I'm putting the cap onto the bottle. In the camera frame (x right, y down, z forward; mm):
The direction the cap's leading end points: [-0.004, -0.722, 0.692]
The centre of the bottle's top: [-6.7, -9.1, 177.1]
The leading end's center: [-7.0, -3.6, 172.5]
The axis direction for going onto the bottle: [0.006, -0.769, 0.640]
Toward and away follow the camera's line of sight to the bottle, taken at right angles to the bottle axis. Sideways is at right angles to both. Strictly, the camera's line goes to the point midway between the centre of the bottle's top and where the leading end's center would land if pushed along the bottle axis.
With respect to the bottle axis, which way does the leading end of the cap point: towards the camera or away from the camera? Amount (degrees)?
4° away

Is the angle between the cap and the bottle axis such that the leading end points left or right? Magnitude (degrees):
0°

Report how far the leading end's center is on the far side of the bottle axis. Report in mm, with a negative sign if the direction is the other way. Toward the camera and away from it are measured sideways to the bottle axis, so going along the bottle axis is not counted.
0.0
